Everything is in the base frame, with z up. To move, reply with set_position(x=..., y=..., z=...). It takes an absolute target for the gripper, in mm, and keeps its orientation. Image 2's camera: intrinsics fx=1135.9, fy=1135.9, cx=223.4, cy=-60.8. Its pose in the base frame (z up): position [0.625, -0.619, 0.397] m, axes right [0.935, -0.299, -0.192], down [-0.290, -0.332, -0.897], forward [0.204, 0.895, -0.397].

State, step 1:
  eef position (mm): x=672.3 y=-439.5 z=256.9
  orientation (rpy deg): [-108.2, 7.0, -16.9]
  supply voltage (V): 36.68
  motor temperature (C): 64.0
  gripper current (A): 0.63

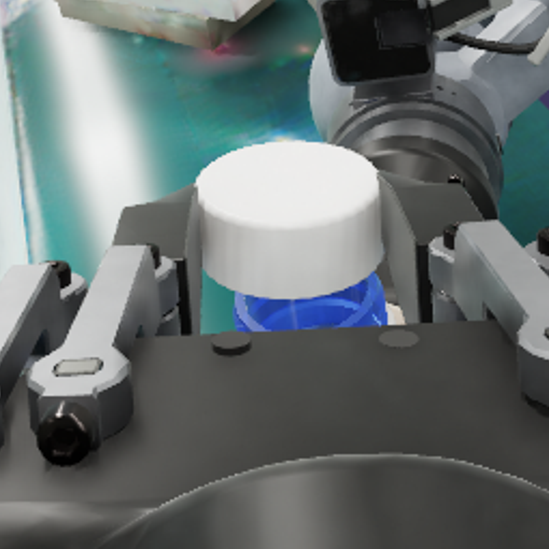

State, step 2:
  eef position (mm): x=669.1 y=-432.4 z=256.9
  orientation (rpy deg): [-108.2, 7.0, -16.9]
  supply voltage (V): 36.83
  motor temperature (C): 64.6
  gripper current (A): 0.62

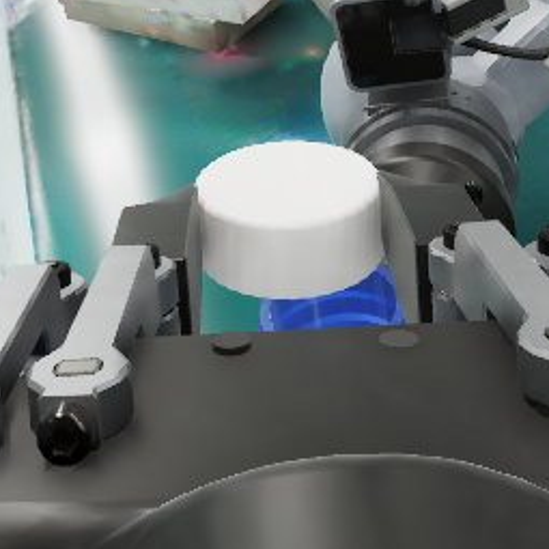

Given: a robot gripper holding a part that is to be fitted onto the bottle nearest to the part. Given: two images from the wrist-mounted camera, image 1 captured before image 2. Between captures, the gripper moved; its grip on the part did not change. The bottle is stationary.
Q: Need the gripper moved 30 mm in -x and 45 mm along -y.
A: set_position(x=639.1, y=-477.4, z=256.9)
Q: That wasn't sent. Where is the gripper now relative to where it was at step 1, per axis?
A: x=-3.2 y=7.1 z=0.0
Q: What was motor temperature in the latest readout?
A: 64.6 C
